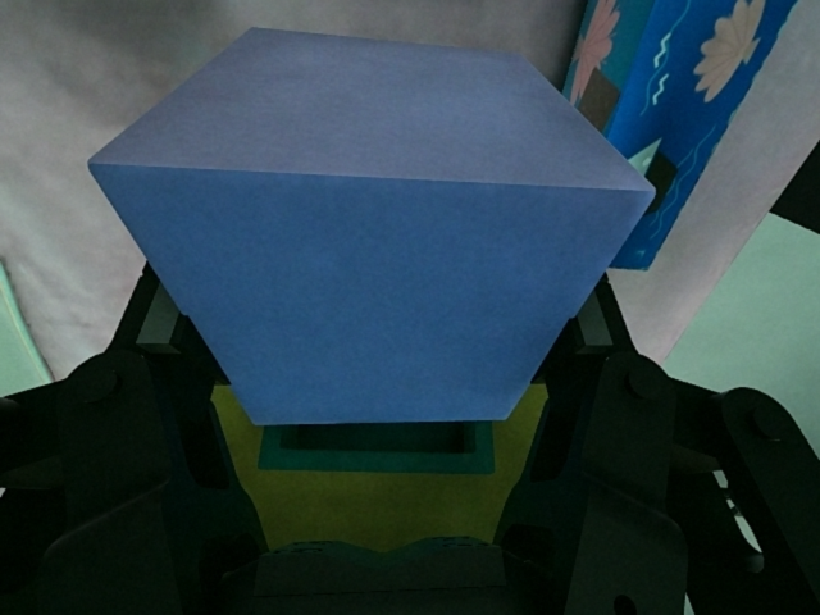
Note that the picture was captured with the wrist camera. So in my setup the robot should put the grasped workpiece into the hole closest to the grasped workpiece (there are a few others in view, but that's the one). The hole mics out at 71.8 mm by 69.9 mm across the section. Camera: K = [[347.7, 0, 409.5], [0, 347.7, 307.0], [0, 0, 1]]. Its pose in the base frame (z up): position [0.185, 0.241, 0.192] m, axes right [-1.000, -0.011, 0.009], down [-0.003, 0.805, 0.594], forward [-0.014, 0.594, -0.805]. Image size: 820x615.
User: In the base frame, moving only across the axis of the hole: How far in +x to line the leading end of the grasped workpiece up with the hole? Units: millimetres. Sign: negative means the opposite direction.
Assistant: 0.3

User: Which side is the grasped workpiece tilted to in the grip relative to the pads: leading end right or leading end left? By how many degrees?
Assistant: right, 1°

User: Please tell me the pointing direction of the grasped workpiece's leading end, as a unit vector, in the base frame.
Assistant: [0.03, 0.98, -0.21]

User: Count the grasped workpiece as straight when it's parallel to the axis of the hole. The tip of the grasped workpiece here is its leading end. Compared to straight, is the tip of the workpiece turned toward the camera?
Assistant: Yes

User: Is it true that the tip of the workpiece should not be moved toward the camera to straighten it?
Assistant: Yes

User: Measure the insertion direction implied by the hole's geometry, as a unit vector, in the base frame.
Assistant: [0.04, 0.86, -0.50]

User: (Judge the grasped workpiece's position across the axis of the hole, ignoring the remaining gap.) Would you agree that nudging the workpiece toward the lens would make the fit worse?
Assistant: No

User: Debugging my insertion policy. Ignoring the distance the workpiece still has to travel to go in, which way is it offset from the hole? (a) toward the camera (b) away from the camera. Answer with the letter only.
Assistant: b

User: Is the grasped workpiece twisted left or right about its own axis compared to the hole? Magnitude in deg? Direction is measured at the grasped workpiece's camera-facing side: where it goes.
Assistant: right, 3°

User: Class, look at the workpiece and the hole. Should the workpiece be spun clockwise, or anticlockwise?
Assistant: clockwise

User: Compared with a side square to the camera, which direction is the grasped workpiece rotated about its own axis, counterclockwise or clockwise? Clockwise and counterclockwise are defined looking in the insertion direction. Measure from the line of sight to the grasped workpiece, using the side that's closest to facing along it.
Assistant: clockwise

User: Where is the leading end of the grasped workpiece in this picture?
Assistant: [383, 322]

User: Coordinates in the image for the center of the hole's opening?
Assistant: [383, 352]

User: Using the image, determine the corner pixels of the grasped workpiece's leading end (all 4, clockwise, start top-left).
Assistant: [298, 253], [467, 255], [506, 422], [253, 427]

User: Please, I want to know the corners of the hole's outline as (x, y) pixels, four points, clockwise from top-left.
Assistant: [306, 269], [467, 276], [476, 453], [277, 448]

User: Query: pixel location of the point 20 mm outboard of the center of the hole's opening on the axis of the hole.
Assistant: [382, 336]

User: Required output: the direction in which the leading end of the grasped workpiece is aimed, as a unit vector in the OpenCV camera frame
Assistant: [-0.04, 0.66, 0.75]

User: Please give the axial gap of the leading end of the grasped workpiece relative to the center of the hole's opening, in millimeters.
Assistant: 23.2 mm

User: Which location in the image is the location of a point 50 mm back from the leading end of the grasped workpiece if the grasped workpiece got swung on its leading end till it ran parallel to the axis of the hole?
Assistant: [380, 236]

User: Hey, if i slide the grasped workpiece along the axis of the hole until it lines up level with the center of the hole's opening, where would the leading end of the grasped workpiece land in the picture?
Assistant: [384, 343]

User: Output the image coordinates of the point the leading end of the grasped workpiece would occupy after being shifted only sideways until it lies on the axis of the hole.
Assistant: [382, 333]
